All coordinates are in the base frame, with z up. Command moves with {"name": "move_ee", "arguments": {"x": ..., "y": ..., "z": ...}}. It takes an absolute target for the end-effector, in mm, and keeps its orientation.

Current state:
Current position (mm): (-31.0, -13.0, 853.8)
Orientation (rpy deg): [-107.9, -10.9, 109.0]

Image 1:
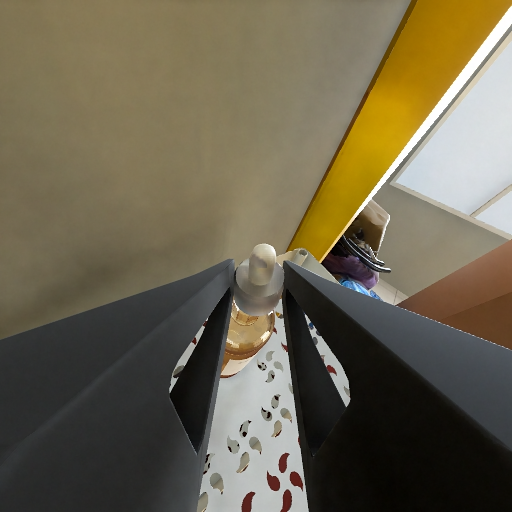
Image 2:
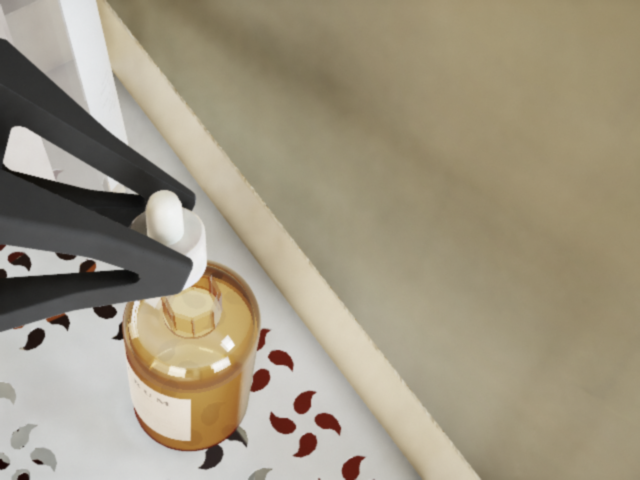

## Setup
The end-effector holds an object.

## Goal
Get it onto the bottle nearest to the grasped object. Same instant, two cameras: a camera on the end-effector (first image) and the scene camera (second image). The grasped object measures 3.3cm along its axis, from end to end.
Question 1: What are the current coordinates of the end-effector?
(-31.0, -13.0, 853.8)

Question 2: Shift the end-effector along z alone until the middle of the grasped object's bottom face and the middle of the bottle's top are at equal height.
{"name": "move_ee", "arguments": {"x": -31.0, "y": -13.0, "z": 831.4}}
